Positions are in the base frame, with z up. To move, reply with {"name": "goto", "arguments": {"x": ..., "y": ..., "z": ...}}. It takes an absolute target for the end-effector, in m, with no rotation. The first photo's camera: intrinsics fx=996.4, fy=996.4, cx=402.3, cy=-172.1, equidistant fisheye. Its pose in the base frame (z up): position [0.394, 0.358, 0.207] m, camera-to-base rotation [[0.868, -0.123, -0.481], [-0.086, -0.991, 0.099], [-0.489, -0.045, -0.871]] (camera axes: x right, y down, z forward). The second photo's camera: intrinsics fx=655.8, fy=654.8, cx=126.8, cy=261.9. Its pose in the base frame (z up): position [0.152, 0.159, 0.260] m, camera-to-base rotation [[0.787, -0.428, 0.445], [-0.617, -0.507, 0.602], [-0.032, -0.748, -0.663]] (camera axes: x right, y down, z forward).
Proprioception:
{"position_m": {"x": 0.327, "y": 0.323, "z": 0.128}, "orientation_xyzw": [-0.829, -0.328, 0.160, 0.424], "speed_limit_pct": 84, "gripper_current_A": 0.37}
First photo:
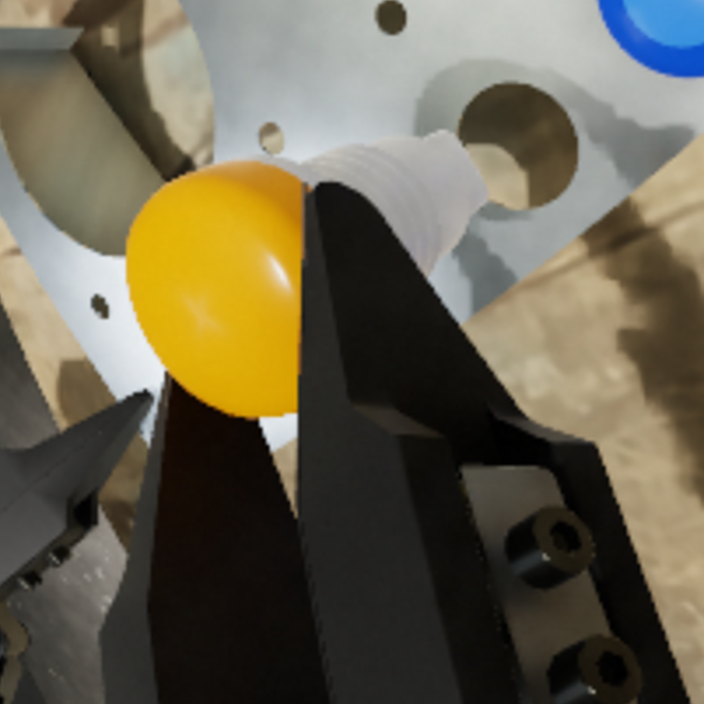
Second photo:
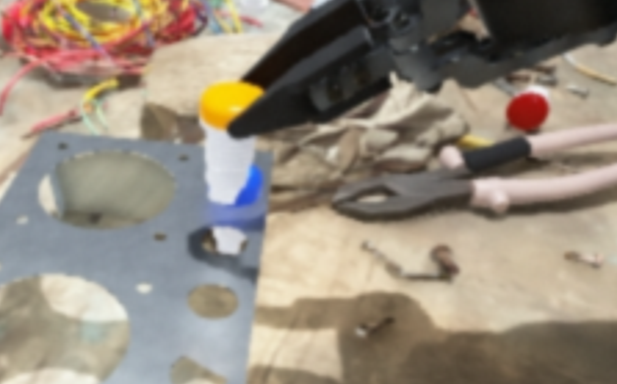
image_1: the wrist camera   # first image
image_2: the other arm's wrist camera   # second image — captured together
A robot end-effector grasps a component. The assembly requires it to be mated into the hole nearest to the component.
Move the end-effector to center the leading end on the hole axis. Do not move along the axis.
{"name": "goto", "arguments": {"x": 0.328, "y": 0.322, "z": 0.128}}
